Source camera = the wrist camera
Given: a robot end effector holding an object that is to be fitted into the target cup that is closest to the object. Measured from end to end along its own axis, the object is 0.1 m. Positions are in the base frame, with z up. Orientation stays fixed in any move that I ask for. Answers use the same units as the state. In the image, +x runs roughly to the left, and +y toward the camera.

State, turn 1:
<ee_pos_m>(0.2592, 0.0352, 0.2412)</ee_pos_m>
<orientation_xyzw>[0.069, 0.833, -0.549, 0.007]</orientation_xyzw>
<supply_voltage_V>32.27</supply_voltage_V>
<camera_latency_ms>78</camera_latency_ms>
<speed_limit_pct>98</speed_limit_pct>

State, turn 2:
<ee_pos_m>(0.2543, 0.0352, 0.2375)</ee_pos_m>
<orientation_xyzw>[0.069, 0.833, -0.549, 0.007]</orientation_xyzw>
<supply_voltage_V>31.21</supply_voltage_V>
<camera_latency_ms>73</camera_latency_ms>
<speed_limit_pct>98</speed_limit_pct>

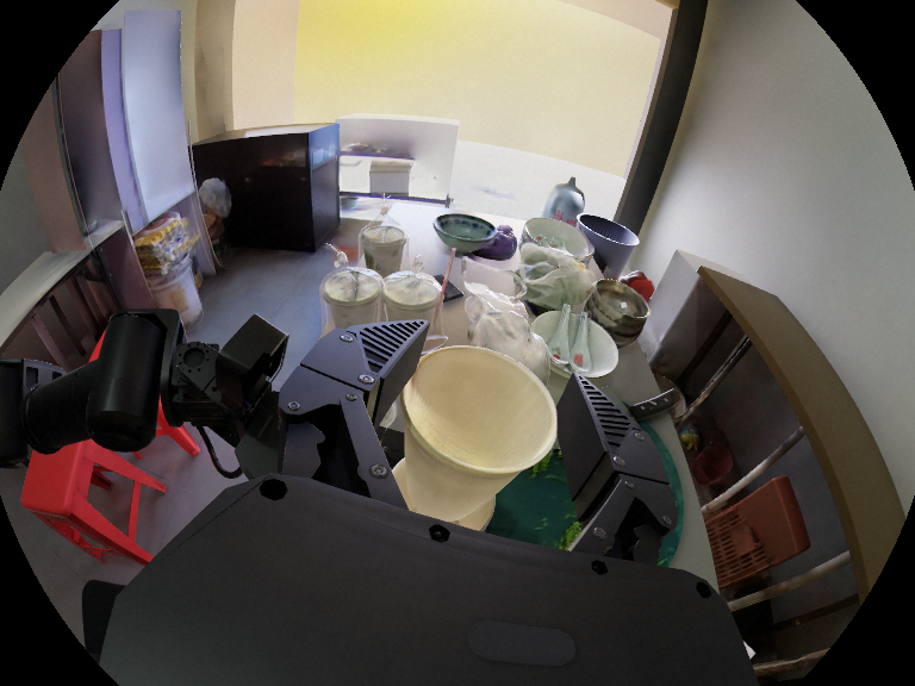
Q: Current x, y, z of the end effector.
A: (0.2543, 0.0352, 0.2375)
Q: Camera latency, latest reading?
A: 73 ms
